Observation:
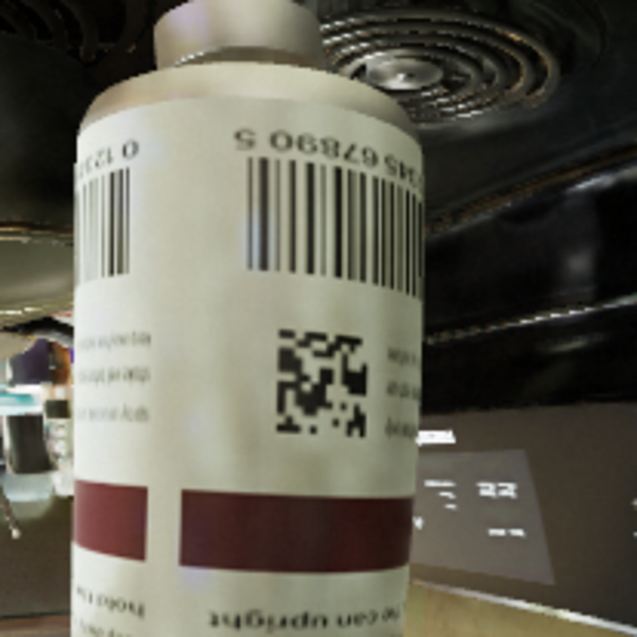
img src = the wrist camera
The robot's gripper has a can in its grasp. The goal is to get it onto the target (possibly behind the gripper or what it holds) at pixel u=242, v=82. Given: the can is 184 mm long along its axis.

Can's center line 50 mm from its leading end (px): [246, 425]
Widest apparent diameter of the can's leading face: 326 px
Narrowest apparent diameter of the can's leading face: 99 px
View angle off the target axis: 66°
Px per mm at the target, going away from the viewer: 2.5
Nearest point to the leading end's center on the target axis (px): [245, 112]
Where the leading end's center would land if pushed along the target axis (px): [246, 87]
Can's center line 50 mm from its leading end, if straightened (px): [272, 424]
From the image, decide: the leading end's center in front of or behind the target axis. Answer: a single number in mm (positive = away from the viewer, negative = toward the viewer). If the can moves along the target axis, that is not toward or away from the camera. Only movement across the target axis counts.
2
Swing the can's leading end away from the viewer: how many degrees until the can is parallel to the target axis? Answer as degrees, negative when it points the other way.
3
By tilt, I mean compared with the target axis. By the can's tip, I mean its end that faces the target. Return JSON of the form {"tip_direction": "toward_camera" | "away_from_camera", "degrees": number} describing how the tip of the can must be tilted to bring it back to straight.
{"tip_direction": "away_from_camera", "degrees": 3}
